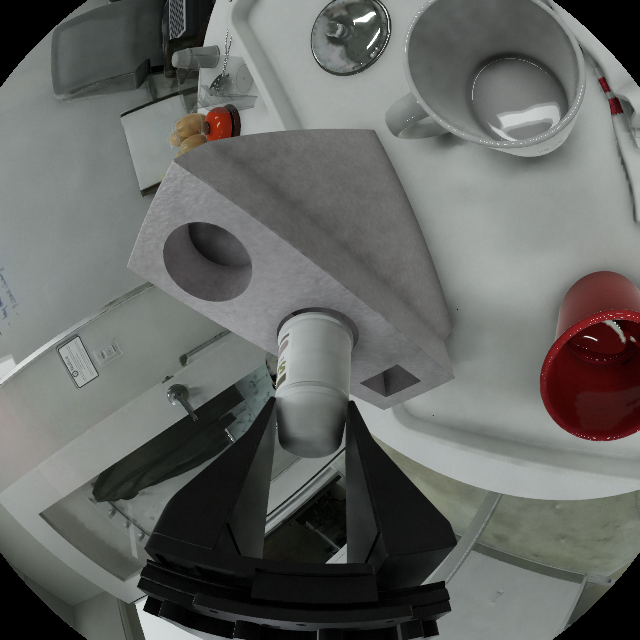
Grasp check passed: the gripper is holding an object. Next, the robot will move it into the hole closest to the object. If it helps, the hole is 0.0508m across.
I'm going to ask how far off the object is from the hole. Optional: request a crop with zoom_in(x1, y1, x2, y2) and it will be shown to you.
zoom_in(150, 220, 420, 490)
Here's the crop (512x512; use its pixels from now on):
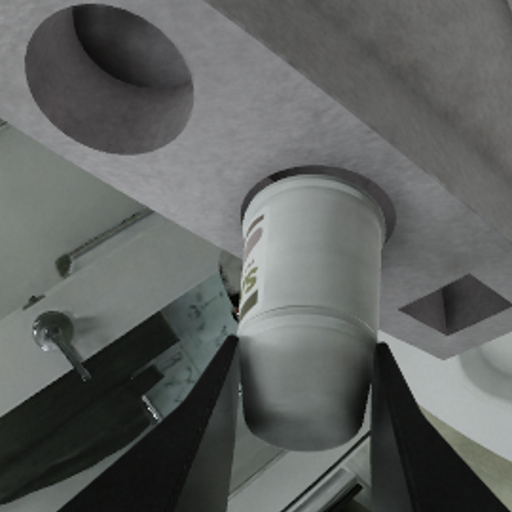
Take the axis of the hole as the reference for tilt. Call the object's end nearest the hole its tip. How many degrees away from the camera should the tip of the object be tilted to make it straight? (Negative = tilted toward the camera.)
-7.2°
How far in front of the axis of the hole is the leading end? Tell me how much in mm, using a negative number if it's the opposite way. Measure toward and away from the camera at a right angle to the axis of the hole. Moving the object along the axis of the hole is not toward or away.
-0.1
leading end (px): (314, 229)
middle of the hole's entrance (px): (318, 222)
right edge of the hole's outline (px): (395, 225)
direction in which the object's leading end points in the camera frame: [0.02, -0.63, 0.78]
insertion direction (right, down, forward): [0.03, -0.72, 0.69]
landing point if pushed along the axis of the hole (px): (314, 222)
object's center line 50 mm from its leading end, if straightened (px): (307, 374)
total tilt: 7.2°
